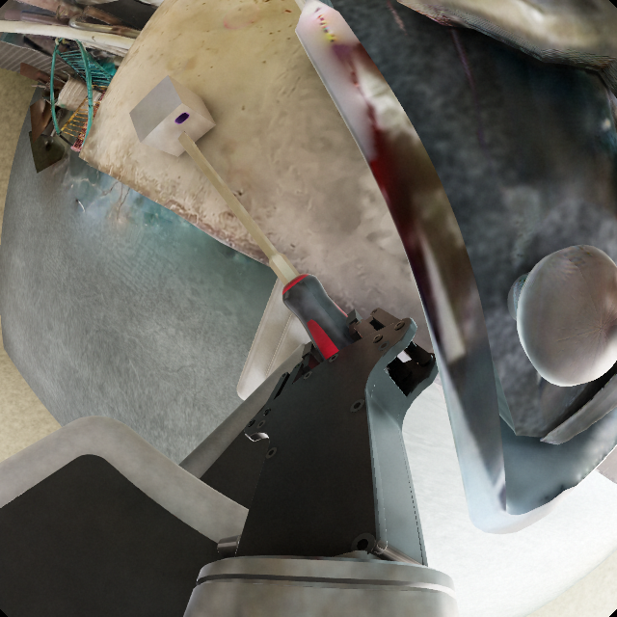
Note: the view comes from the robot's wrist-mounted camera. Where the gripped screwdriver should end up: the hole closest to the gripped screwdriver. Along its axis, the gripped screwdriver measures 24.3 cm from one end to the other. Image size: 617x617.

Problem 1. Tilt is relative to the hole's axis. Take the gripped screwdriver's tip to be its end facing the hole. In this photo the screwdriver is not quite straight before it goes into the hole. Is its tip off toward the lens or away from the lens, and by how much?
Away from the lens, 2°
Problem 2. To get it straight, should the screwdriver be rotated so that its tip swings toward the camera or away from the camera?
Toward the camera
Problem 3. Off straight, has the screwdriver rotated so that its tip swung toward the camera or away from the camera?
Away from the camera
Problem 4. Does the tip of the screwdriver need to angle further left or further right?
Further right
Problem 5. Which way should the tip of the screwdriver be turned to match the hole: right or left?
Right
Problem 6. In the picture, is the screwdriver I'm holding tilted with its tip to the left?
Yes
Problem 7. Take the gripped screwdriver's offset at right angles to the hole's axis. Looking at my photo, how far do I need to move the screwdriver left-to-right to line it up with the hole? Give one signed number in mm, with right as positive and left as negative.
+6.2 mm
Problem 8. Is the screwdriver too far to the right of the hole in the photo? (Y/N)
N
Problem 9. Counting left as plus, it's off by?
6.2 mm
